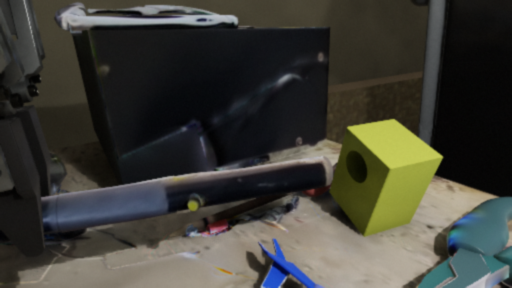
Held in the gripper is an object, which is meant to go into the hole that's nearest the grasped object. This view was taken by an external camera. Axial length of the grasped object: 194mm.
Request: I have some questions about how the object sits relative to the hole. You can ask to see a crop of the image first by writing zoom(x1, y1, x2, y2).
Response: zoom(180, 48, 420, 288)
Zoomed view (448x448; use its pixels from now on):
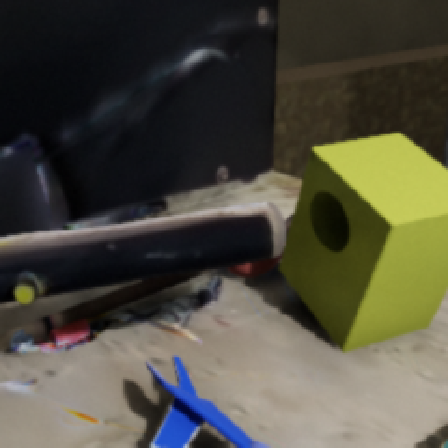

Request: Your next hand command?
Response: Tilt the object's tail end 3° down in the image, pivoting on its leading end. Move the object 1 mm down in the image and 3 mm closer to the camera. Then slide it straight in.
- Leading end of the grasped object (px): (272, 229)
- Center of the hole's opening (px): (328, 221)
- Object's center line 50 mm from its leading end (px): (123, 252)
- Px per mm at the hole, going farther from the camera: 1.8
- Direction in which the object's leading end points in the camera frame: [0.93, -0.11, 0.34]
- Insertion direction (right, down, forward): [0.93, -0.16, 0.33]
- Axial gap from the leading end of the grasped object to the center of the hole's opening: 19 mm
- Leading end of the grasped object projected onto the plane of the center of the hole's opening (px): (321, 218)
